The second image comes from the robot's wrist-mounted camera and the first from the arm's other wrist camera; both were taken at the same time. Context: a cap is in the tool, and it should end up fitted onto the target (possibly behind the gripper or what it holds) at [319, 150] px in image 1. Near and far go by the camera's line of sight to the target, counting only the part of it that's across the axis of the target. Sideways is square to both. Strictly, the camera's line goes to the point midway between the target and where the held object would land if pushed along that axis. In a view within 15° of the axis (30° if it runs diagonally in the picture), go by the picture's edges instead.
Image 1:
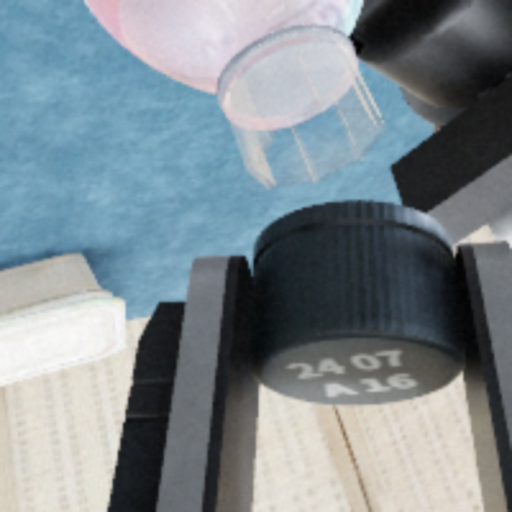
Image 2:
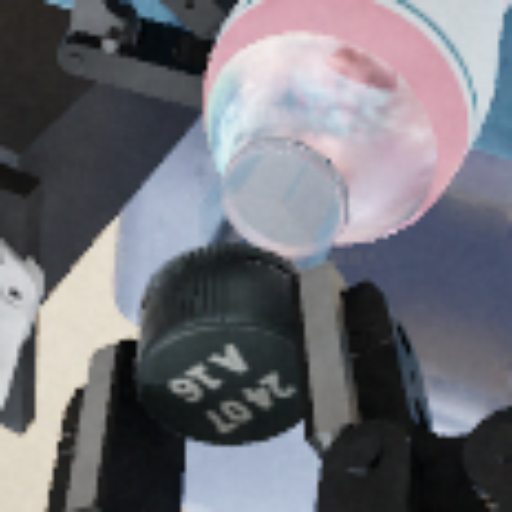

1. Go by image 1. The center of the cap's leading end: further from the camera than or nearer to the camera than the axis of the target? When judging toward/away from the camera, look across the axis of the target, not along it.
Nearer

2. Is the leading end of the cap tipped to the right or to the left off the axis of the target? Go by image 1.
Right

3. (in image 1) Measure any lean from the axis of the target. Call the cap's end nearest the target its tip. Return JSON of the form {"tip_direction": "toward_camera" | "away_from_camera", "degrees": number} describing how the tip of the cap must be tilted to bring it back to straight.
{"tip_direction": "toward_camera", "degrees": 11.8}

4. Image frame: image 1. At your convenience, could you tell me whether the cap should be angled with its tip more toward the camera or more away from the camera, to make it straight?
Toward

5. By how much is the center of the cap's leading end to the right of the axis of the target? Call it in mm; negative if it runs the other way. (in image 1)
-2

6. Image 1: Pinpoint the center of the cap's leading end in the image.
(352, 252)

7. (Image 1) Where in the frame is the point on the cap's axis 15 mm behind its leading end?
(356, 348)

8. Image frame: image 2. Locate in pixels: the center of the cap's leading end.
(229, 312)

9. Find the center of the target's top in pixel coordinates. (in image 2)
(256, 243)

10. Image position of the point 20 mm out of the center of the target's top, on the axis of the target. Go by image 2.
(215, 309)

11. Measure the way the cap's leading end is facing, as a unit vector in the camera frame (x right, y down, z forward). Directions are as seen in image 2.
[0.00, -0.47, 0.88]

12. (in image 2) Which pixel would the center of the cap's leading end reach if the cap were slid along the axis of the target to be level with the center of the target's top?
(268, 248)

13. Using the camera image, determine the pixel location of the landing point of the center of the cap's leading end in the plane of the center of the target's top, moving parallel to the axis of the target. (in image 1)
(308, 150)
